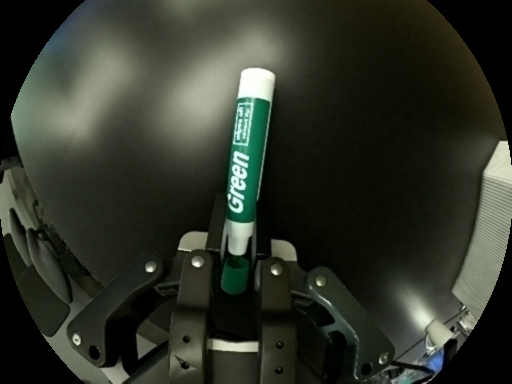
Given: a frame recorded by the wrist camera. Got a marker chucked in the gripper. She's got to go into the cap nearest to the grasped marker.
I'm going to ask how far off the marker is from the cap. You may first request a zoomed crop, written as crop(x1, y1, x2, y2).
crop(170, 190, 270, 290)
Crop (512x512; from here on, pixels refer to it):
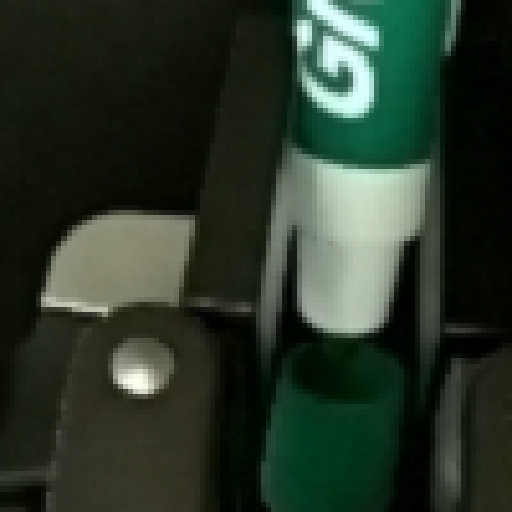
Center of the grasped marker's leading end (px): (339,356)
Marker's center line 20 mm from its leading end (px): (352,219)
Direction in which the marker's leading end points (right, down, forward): [-0.13, 0.96, 0.24]
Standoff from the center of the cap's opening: 2.7 mm
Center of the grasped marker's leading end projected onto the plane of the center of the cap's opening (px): (338,372)
